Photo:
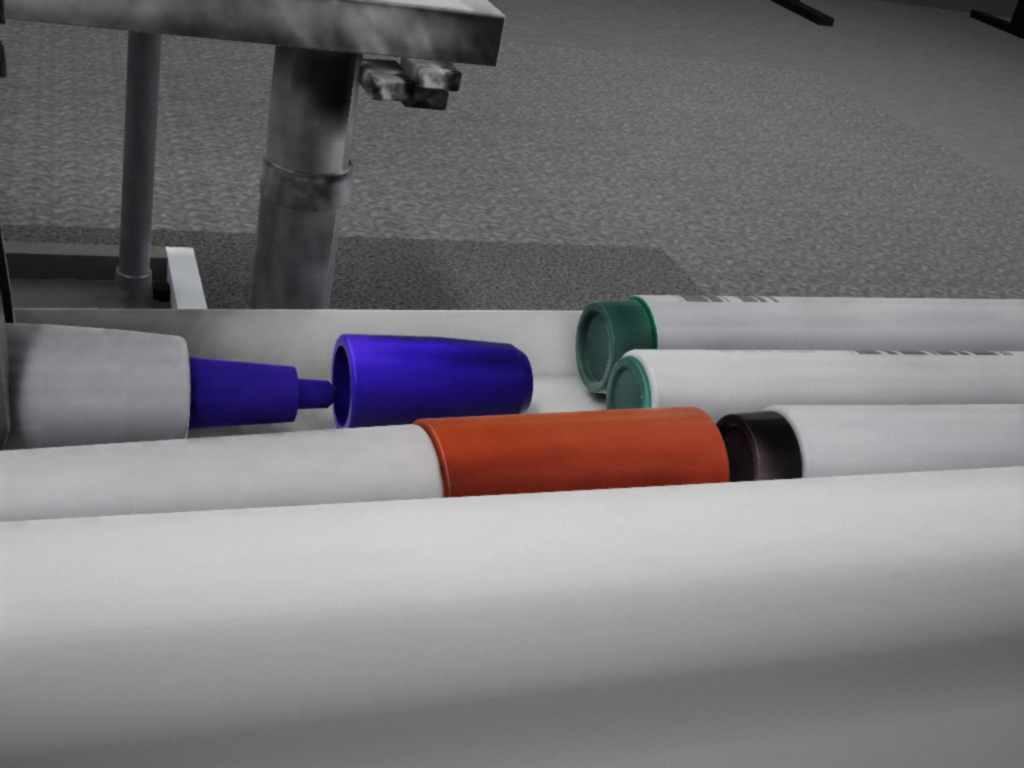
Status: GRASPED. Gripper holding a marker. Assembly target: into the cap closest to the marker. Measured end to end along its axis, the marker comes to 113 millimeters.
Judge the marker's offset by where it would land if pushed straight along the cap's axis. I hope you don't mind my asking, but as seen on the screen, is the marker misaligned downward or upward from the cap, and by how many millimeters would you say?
Downward, 1.2 mm
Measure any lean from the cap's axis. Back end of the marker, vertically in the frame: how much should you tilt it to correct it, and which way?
2°, down
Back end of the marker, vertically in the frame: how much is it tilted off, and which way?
2°, up
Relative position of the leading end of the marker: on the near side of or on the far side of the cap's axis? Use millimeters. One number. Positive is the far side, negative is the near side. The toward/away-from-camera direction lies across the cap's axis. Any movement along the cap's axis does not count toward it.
-2.0
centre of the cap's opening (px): x=341, y=386
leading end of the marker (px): x=341, y=394
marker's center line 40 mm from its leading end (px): x=42, y=391
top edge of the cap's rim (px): x=340, y=345
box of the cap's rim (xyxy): [332, 345, 350, 426]
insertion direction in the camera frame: [0.93, -0.02, 0.35]
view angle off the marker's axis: 76°
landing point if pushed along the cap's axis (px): x=344, y=394
